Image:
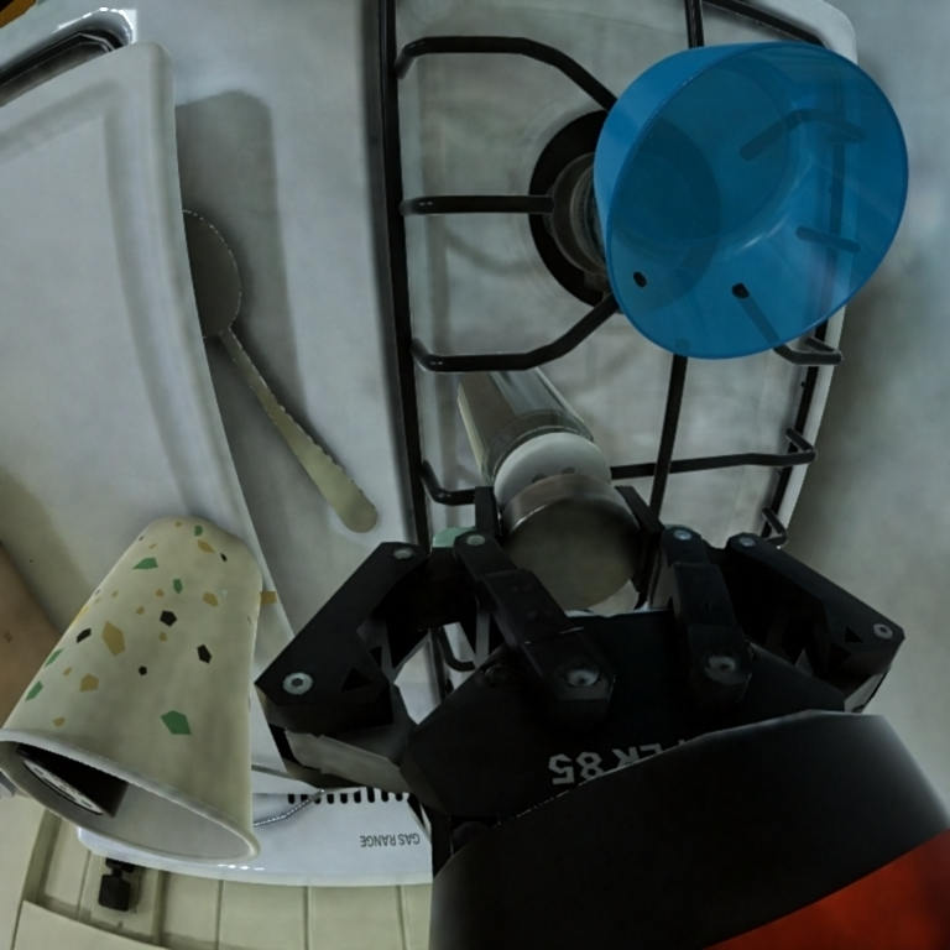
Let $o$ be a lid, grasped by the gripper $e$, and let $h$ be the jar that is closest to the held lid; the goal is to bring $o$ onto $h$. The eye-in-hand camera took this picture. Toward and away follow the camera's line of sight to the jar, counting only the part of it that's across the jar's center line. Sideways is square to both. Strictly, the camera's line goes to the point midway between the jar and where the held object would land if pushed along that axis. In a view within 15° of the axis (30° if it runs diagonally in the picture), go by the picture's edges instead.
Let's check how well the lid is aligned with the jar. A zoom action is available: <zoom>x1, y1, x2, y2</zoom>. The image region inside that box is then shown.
<zoom>450, 400, 680, 630</zoom>
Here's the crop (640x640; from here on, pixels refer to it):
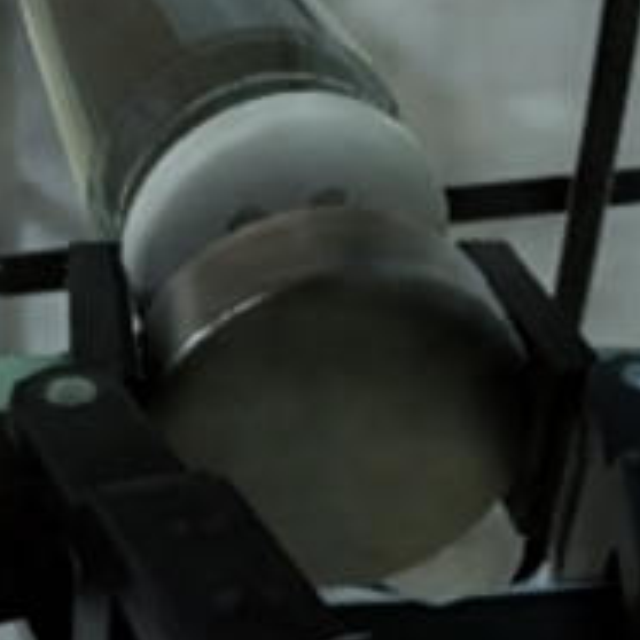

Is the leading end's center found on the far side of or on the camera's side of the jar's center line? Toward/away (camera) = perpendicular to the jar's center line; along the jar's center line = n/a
Far side

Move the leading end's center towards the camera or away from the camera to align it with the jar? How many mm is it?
8 mm towards

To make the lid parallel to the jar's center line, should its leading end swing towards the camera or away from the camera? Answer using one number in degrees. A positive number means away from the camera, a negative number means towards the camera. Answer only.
-6

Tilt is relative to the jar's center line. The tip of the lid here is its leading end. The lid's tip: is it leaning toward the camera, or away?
away

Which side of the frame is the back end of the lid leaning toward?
Left

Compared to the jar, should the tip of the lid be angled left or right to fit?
Left.
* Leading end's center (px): (316, 373)
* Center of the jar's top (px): (295, 264)
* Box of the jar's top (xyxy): [131, 114, 449, 397]
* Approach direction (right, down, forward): [-0.14, -0.51, 0.85]
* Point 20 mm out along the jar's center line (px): (349, 367)
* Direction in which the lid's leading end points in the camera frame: [-0.03, -0.46, 0.89]
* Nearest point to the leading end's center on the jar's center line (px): (321, 314)
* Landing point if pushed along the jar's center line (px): (292, 322)
